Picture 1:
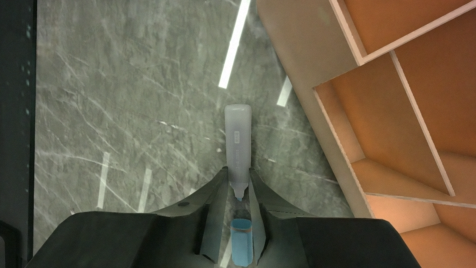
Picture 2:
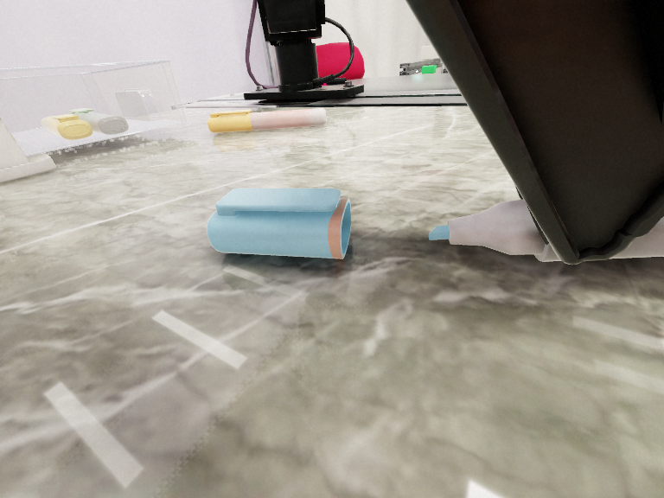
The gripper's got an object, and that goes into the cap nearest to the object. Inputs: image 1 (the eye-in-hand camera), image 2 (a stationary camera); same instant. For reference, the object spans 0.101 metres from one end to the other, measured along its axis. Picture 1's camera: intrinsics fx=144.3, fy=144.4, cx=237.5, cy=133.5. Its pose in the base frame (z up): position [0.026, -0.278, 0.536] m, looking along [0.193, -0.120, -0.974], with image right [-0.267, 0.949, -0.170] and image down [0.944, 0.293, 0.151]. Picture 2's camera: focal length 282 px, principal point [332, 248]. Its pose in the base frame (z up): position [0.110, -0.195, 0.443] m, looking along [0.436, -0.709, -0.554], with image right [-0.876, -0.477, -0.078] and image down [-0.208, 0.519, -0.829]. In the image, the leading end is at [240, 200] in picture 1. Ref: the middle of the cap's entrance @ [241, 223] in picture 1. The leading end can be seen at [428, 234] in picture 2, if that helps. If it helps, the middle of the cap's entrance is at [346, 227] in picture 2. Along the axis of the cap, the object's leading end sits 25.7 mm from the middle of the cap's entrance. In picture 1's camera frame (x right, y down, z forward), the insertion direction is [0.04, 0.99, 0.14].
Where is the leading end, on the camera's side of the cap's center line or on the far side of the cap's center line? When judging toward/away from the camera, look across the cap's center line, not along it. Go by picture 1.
far side
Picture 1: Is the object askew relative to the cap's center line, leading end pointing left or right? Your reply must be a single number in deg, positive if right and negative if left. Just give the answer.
-1
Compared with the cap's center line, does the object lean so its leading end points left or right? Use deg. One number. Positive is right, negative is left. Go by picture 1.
-1
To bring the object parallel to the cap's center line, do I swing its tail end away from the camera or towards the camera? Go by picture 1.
away
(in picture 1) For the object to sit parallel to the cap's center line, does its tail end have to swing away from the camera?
yes
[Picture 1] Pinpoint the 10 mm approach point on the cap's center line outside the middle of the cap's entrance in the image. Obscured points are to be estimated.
[240, 215]
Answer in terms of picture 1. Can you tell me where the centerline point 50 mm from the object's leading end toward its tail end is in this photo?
[239, 158]
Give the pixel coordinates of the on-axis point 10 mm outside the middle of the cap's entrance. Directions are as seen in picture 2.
[377, 228]
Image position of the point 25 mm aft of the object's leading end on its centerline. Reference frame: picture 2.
[521, 227]
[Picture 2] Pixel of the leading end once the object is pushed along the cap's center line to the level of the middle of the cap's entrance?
[347, 232]
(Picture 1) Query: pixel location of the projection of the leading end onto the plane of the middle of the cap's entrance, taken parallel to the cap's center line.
[241, 222]
